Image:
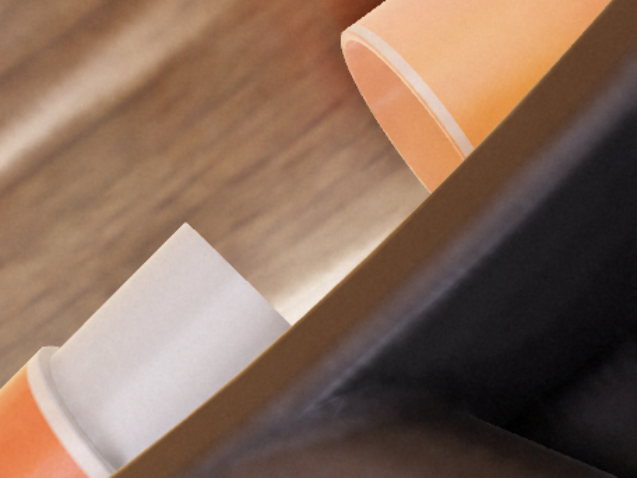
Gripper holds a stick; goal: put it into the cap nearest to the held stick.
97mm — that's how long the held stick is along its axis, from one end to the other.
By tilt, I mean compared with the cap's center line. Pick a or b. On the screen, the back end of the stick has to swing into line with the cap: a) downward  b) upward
b

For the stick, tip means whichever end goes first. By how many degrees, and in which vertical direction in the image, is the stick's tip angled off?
10.4° up

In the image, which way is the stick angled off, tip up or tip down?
Tip up

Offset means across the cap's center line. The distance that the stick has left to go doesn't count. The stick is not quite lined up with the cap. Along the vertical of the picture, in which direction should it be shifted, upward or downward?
Upward

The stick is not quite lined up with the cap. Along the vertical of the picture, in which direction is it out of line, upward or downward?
Downward

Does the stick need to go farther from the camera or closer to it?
Farther from the camera, by 8 mm.

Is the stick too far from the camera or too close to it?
Too close to the camera, by 8 mm.

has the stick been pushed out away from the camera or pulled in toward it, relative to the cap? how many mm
pulled in toward the camera, 8 mm

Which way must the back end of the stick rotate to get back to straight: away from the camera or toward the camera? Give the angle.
Away from the camera, 6.4°

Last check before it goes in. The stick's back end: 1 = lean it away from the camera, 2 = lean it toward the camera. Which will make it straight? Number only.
1
